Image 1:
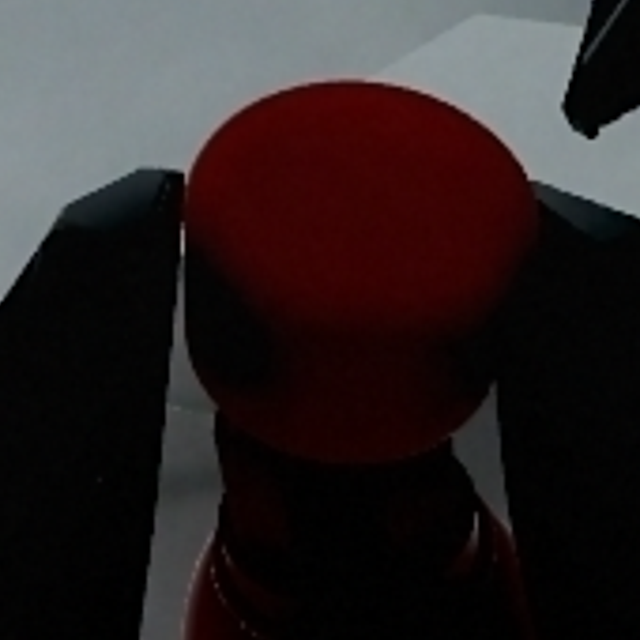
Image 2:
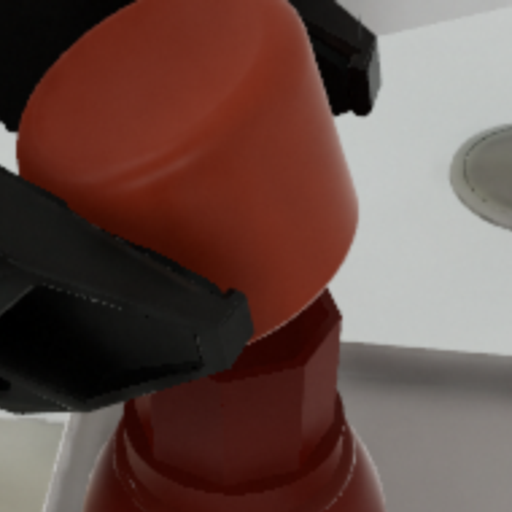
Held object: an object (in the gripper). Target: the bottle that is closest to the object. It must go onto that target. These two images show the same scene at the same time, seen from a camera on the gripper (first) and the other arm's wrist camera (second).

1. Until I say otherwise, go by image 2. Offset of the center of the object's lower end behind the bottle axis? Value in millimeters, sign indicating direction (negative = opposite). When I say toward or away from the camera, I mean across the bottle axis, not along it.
-1.5
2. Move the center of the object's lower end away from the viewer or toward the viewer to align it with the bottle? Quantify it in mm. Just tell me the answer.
1.5 mm away
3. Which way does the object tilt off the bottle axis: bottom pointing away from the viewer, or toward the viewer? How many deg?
1 degree away
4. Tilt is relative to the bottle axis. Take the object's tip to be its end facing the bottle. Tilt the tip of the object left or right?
Left
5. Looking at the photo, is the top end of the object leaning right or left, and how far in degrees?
Left, 21°
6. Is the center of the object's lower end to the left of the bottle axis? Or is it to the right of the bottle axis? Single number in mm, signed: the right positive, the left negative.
-0.9
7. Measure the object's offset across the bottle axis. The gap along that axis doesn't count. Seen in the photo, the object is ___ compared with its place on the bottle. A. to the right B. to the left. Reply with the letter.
B
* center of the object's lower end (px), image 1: (340, 330)
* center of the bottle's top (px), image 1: (331, 393)
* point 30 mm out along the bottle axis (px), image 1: (294, 124)
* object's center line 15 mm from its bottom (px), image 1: (357, 226)
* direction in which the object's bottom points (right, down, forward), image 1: [-0.03, 0.65, 0.76]
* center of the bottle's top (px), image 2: (234, 308)
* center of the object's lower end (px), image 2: (225, 255)
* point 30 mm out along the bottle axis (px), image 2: (231, 23)
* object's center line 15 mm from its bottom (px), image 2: (168, 126)
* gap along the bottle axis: 7.7 mm
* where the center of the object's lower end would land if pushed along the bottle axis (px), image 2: (226, 317)
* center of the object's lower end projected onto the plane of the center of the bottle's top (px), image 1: (348, 392)
